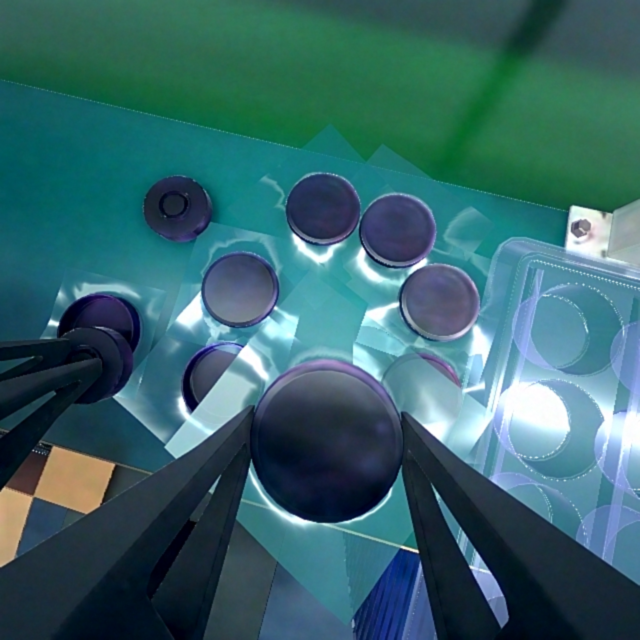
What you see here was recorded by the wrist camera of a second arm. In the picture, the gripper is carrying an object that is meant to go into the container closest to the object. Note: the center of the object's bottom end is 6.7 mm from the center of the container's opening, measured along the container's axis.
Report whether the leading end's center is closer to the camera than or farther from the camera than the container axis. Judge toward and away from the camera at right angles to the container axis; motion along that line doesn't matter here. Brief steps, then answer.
Leading end at (99, 363), container at (95, 331)
Gap along the axis ≈ 6.7 mm
Pushed straight in, it lands at (107, 362)
Its miss has a component of 14.7 px closer to the camera
Scale that way ≈ 1.25 px/mm
Offset = 14.7 / 1.25 = 11.8 mm
=> Closer

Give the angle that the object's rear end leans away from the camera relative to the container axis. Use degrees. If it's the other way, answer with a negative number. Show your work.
If it were straight, the object would be seen about 43° from end-on
It's seen about 43° from end-on
Its rear end leans 43 - 43 = 0°
=> 0
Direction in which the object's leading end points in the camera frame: [0.01, 0.08, 1.00]
